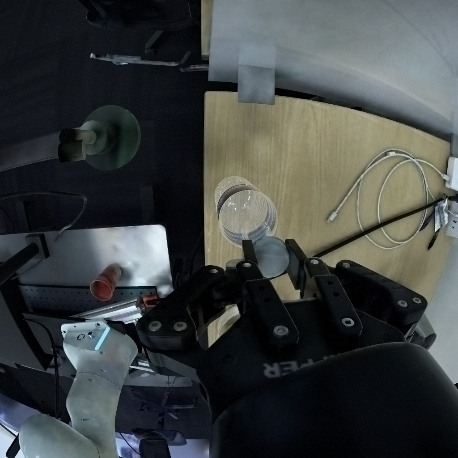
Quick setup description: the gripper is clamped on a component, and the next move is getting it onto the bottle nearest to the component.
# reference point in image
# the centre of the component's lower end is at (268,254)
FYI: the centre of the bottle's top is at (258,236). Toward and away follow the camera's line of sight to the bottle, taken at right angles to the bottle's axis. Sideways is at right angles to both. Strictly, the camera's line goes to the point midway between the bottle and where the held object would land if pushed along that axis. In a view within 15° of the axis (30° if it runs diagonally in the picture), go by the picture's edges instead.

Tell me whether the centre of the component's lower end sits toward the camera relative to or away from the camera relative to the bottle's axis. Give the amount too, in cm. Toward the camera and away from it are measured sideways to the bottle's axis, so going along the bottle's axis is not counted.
Away, 0.03 cm
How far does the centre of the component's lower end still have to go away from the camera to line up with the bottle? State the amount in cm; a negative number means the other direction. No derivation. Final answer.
-0.03
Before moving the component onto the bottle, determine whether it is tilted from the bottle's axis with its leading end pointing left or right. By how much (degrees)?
Right, 4 degrees
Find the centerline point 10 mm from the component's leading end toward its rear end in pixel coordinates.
(270,260)
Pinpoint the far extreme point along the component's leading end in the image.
(276,268)
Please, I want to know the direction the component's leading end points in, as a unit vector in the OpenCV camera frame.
[-0.01, -0.34, 0.94]
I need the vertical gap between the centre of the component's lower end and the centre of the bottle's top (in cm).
3.60 cm
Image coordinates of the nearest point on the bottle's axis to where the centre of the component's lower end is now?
(268,253)
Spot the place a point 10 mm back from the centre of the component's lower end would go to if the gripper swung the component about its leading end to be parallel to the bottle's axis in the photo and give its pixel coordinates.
(271,260)
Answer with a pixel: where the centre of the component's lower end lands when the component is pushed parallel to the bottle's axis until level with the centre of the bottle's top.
(258,236)
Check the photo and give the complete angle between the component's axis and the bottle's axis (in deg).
5 degrees
